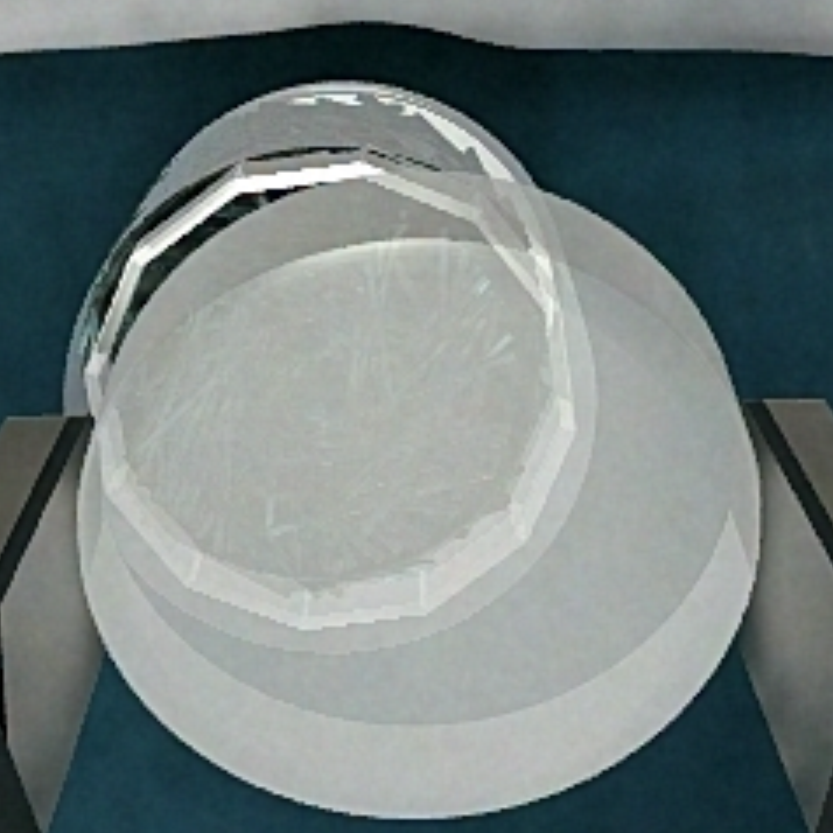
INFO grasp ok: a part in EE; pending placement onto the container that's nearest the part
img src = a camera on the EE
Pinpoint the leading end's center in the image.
(420,465)

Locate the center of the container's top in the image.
(332,402)

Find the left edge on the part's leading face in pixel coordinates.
(97,450)

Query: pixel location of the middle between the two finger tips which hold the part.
(419,533)

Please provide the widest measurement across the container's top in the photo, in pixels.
487 px

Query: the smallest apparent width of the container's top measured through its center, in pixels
452 px

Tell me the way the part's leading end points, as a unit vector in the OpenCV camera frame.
[-0.04, -0.35, 0.94]

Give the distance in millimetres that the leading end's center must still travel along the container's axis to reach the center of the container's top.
23.4 mm

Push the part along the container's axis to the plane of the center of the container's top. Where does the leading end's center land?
(419,372)

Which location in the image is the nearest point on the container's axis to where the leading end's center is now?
(319,498)

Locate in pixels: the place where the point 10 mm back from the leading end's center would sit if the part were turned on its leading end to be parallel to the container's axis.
(420,513)

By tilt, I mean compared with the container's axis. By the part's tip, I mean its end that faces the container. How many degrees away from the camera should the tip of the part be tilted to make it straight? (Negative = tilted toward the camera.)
10°

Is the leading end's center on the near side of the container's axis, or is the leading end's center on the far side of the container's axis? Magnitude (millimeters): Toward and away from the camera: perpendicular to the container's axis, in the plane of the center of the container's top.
Near side, 3.5 mm

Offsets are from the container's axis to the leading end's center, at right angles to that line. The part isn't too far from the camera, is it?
No, it isn't.
